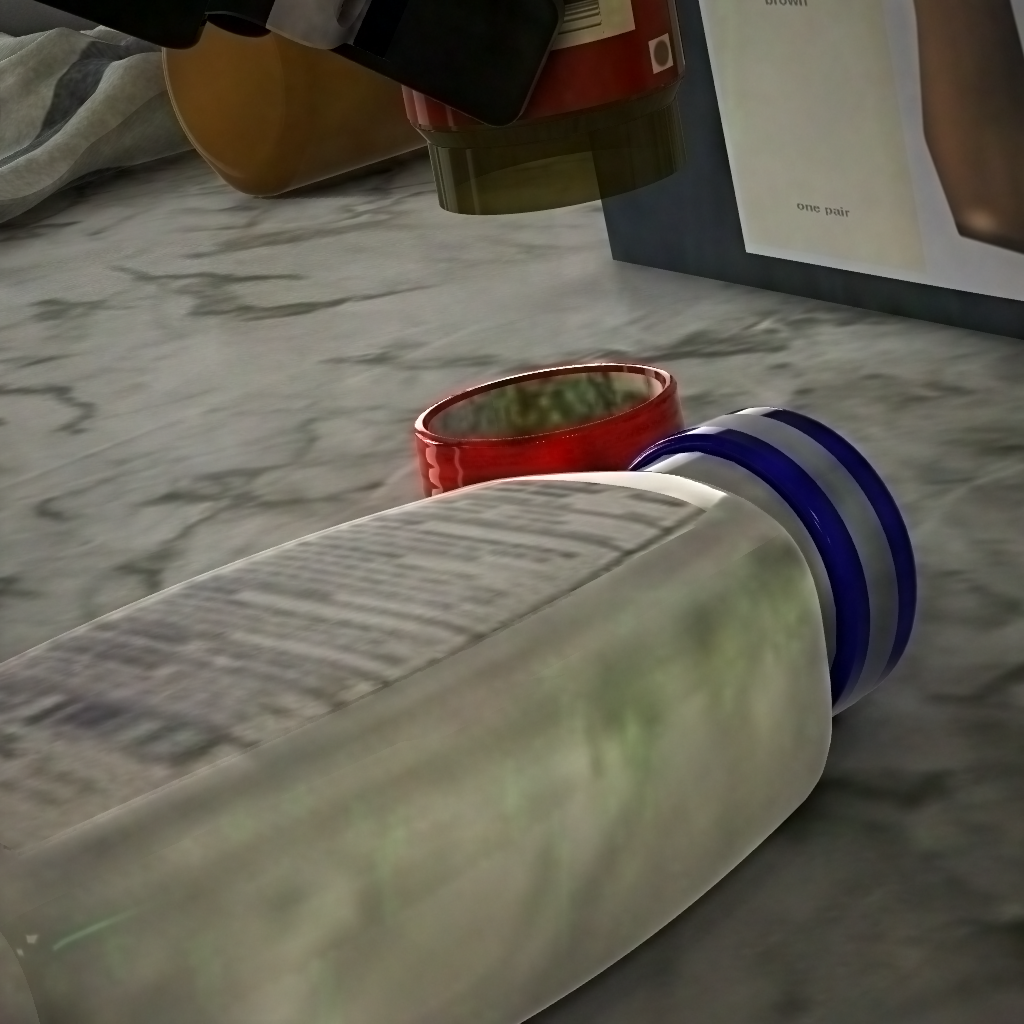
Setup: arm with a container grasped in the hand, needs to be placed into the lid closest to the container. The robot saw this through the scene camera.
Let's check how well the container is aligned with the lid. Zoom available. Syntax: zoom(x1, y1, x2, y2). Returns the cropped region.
zoom(340, 80, 880, 620)
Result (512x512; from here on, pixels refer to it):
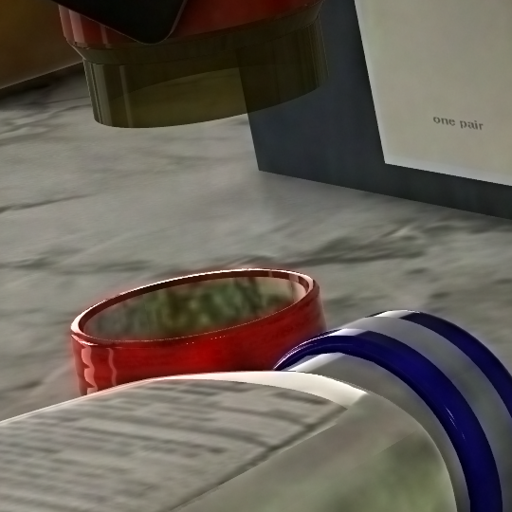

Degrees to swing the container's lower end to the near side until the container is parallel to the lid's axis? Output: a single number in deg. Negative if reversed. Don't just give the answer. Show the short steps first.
Lower end at (211, 95)
10 mm back along its center line: (200, 37)
If it were straight, that would be at (201, 37)
The difference has a component of 0.2 px to the near side
At about 0.95 px/mm, that's 0.2 / 0.95 = 0.2 mm
Its upper end leans asin(0.2 / 10) = 1° that way, so its lower end points to the far side
Final answer: +1

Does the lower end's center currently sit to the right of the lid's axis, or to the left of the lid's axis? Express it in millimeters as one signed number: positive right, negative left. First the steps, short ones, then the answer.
Lower end at (211, 95), lid at (193, 304)
Gap along the axis ≈ 35.4 mm
Pushed straight in, it lands at (245, 296)
Its miss has a component of 52.9 px right
Scale that way ≈ 5.82 px/mm
Offset = 52.9 / 5.82 = 9.1 mm
Final answer: +9.1

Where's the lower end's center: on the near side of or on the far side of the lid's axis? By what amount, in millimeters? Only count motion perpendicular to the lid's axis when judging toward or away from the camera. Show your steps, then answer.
Lower end at (211, 95), lid at (193, 304)
Gap along the axis ≈ 35.4 mm
Pushed straight in, it lands at (245, 296)
Its miss has a component of 1.1 px to the near side
Scale that way ≈ 1.45 px/mm
Offset = 1.1 / 1.45 = 0.8 mm
Final answer: Near side, 0.8 mm

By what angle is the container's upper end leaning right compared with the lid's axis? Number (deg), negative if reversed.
-1

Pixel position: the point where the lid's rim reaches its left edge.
(77, 325)

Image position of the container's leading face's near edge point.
(216, 119)

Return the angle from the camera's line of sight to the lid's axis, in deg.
76°

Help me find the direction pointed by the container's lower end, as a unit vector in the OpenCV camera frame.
[0.18, 0.94, 0.30]

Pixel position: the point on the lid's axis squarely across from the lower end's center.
(157, 104)
